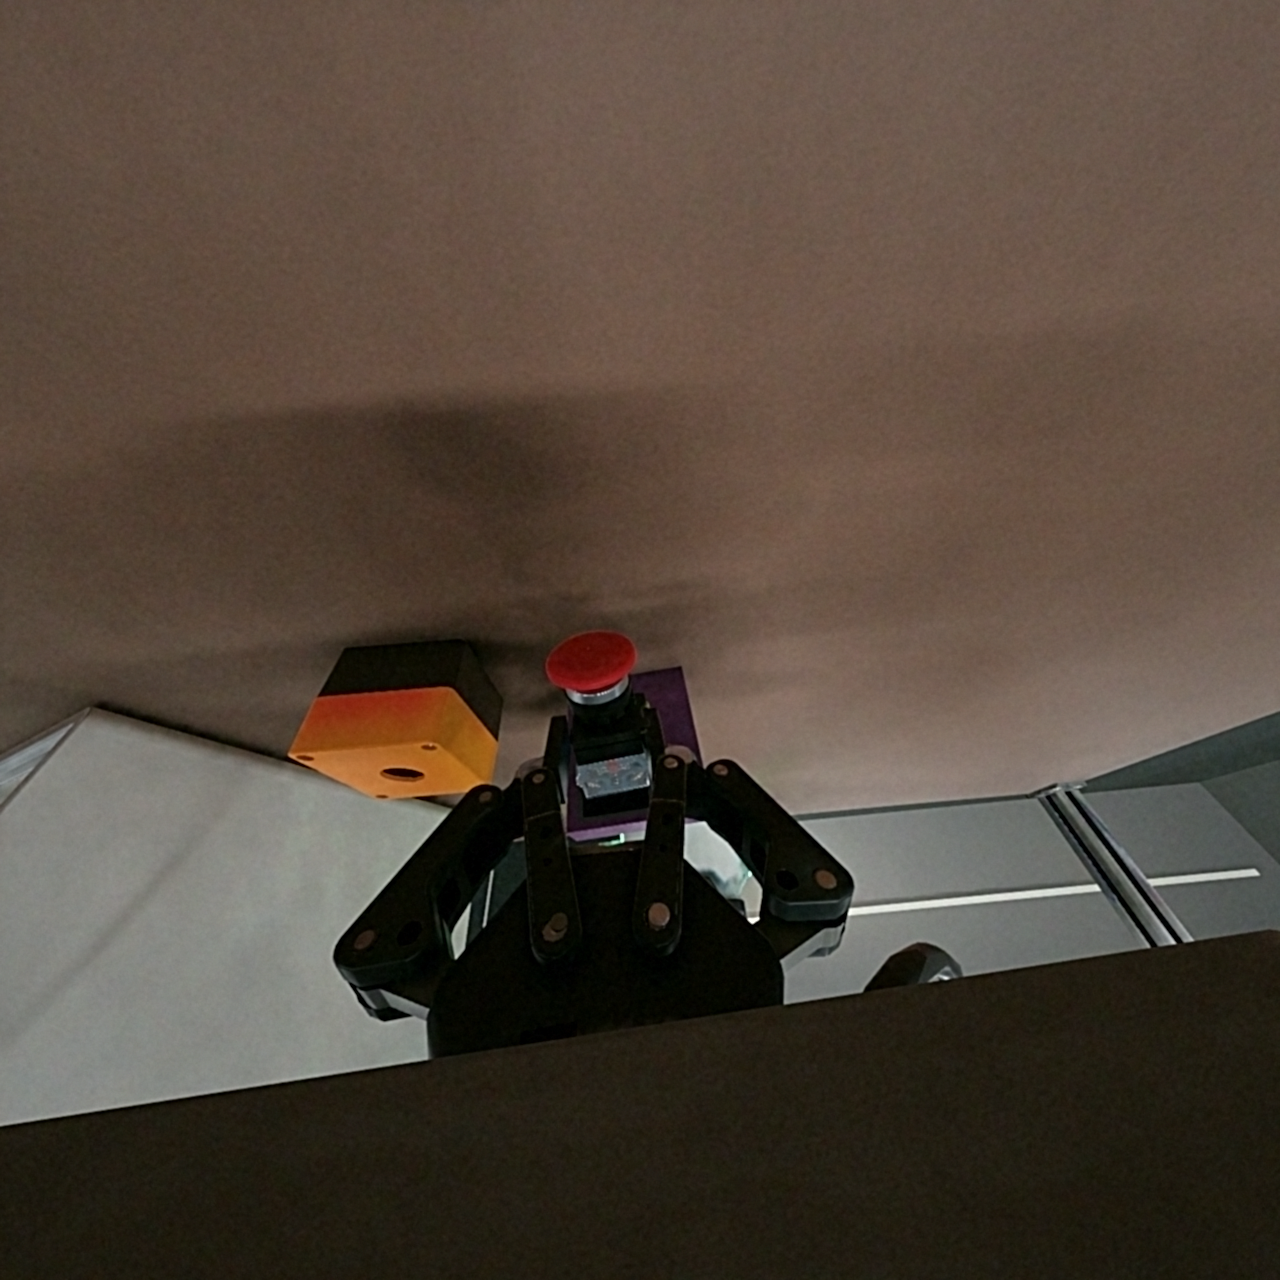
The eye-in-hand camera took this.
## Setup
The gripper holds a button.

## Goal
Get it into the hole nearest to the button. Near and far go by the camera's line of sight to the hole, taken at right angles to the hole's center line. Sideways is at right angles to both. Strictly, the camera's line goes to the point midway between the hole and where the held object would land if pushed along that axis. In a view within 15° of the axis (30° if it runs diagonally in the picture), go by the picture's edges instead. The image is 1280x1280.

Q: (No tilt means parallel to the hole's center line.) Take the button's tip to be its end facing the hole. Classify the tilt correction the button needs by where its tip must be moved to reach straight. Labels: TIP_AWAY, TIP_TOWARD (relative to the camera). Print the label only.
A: TIP_AWAY

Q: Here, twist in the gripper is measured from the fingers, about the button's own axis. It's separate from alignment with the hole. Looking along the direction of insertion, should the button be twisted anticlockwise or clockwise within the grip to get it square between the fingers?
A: clockwise

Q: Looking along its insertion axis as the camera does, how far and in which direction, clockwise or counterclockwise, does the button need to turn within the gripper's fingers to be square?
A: It needs to turn 3.2° clockwise in the fingers.

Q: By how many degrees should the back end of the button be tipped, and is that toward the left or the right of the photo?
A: 12.1°, toward the left.

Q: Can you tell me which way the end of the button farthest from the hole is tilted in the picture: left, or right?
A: Right

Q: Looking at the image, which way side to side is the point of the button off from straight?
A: Left

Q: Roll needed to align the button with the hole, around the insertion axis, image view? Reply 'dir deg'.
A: cw 4.9

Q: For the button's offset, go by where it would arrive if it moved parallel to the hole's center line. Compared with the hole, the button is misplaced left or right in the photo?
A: Right

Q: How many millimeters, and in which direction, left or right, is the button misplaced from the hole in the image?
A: 4 mm, right
